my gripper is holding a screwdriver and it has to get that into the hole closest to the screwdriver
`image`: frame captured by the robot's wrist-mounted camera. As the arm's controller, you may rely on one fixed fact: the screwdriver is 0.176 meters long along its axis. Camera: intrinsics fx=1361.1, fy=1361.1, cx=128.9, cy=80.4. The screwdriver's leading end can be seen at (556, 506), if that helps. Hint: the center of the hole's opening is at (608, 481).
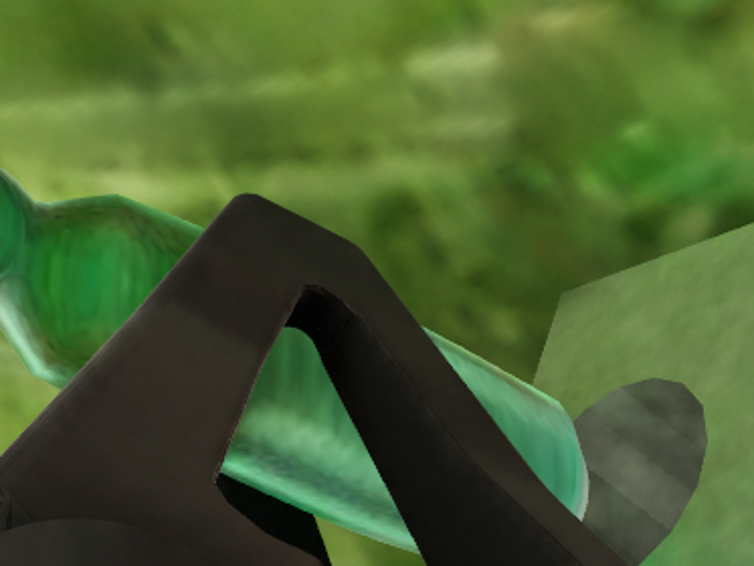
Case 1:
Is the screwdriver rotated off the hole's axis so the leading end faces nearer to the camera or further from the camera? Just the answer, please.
further
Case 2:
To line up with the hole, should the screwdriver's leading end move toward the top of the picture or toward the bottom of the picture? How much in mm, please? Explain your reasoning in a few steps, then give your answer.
Leading end at (556, 506), hole at (608, 481)
Gap along the axis ≈ 4.7 mm
Pushed straight in, it lands at (591, 533)
Its miss has a component of 51.8 px toward the bottom of the picture
Scale that way ≈ 9.91 px/mm
Offset = 51.8 / 9.91 = 5.2 mm
Final answer: up, 5.2 mm
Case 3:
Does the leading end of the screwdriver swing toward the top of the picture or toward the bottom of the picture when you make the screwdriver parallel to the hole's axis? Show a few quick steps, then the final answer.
Leading end at (556, 506)
50 mm back along its center line: (110, 303)
If it were straight, that would be at (164, 209)
The difference has a component of 106.4 px toward the bottom of the picture
At about 10.72 px/mm, that's 106.4 / 10.72 = 9.9 mm
Its tail end leans asin(9.9 / 50) = 11° that way, so its leading end points toward the top of the picture
Final answer: down
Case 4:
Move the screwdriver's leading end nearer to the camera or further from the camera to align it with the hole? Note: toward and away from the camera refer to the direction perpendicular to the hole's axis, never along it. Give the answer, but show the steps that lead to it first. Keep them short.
Leading end at (556, 506), hole at (608, 481)
Gap along the axis ≈ 4.7 mm
Pushed straight in, it lands at (591, 533)
Its miss has a component of 16.6 px nearer to the camera
Scale that way ≈ 5.97 px/mm
Offset = 16.6 / 5.97 = 2.8 mm
Final answer: further
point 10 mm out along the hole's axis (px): (536, 425)
